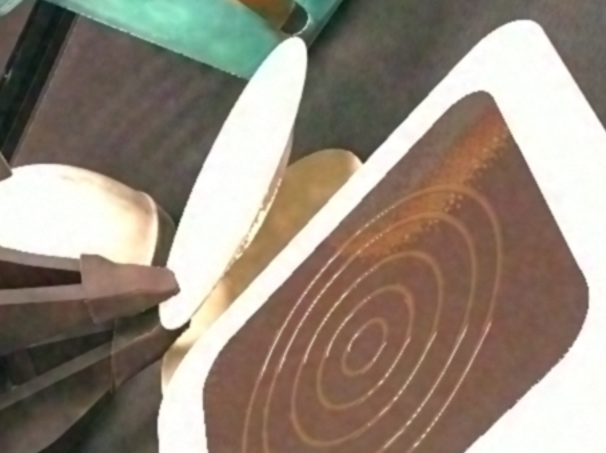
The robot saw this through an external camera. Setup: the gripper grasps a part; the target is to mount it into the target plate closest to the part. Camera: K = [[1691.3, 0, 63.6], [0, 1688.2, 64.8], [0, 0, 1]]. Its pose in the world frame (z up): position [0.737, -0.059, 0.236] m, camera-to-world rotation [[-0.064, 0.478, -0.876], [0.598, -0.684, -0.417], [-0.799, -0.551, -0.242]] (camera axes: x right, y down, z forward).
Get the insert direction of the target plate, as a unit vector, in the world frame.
[0.00, 0.00, -1.00]
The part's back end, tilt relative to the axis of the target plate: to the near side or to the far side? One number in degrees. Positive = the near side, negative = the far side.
-9
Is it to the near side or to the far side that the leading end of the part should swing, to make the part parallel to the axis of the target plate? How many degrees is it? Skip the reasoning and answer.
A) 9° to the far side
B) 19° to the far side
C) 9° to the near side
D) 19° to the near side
A
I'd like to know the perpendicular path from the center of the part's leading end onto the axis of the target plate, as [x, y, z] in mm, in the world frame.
[11.2, -19.0, 0.0]
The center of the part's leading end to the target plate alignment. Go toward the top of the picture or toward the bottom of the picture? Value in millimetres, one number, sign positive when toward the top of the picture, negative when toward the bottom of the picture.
-22.1
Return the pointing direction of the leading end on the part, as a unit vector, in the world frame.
[0.07, 0.22, -0.97]
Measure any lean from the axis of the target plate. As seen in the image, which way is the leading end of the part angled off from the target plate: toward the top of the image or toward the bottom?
top
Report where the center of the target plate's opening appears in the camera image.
(259, 281)
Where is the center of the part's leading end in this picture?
(256, 193)
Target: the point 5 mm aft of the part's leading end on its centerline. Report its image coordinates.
(241, 186)
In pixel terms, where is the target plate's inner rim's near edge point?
(311, 321)
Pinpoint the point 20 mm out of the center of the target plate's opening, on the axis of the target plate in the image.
(208, 247)
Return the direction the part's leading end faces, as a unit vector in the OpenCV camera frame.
[0.91, 0.42, 0.09]
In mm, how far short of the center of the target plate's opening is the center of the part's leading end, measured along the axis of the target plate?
16.6 mm
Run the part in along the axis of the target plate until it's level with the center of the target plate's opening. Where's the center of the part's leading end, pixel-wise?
(297, 221)
